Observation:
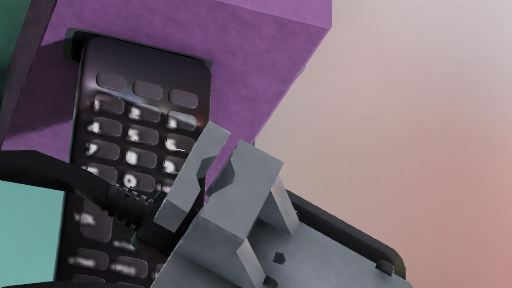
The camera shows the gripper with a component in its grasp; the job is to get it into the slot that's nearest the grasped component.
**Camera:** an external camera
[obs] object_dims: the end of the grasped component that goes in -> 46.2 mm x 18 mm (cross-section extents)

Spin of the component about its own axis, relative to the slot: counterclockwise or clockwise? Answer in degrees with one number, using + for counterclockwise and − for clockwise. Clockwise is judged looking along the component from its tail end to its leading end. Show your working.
Across its leading end, its midline runs from (87, 45) to (201, 73)
Matched to the slot, that would run from (87, 45) to (201, 72)
So it's rolled about 1° clockwise
=> -1

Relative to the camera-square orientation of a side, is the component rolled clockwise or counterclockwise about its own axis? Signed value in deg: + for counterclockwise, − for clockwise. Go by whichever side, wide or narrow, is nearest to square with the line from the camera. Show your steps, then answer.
Across its leading end, its midline runs from (87, 45) to (201, 73)
Square to the camera, that would run from (85, 53) to (203, 65)
So it's rolled about 14° clockwise
=> -14

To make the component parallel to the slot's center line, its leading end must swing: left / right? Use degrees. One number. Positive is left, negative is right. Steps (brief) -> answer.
Leading end at (144, 59)
50 mm back along its center line: (133, 181)
If it were straight, that would be at (133, 181)
The difference has a component of 0.3 px left
At about 3.04 px/mm, that's 0.3 / 3.04 = 0.1 mm
Its tail end leans asin(0.1 / 50) = 0° that way
=> 0

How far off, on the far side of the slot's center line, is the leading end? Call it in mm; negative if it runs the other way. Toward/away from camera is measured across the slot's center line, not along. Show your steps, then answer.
Leading end at (144, 59), slot at (134, 59)
Gap along the axis ≈ 0.1 mm
Pushed straight in, it lands at (144, 59)
Its miss has a component of 1.9 px towards the camera
Scale that way ≈ 1.68 px/mm
Offset = 1.9 / 1.68 = 1.1 mm
=> -1.1

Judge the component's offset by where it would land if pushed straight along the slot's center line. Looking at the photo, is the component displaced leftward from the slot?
No

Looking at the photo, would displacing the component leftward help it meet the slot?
Yes

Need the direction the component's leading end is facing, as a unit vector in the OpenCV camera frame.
[0.03, -0.84, 0.54]

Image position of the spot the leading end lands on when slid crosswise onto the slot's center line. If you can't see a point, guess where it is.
(134, 60)
